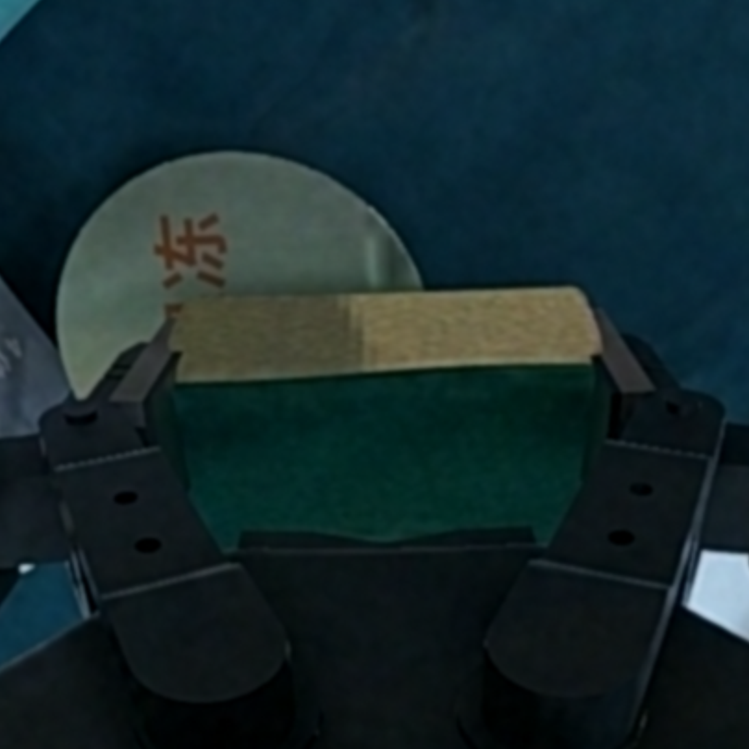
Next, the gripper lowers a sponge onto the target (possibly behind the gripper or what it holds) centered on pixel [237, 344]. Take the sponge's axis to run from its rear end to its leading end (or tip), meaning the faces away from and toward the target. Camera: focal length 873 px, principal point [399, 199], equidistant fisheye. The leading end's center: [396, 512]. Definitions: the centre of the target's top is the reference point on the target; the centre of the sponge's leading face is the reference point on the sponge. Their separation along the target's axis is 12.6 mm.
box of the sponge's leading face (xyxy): [185, 276, 583, 664]
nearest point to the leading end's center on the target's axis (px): [226, 368]
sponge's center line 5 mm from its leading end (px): [397, 529]
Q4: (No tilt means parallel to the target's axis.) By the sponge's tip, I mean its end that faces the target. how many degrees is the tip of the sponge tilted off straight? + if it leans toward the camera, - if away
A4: +12°
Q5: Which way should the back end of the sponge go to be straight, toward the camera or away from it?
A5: Toward the camera, by 12°.
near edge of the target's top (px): [266, 154]
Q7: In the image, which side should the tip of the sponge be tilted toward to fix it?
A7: Right
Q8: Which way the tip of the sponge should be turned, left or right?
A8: It should be turned to the right.
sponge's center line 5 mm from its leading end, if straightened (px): [396, 525]
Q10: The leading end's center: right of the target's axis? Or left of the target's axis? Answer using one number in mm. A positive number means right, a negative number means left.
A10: 39.3
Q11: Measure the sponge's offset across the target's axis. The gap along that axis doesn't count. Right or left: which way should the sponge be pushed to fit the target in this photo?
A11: It should be pushed to the left.
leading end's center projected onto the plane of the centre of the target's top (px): [396, 482]
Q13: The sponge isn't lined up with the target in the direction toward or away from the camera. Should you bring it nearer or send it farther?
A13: Nearer
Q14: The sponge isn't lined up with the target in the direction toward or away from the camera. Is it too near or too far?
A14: Too far
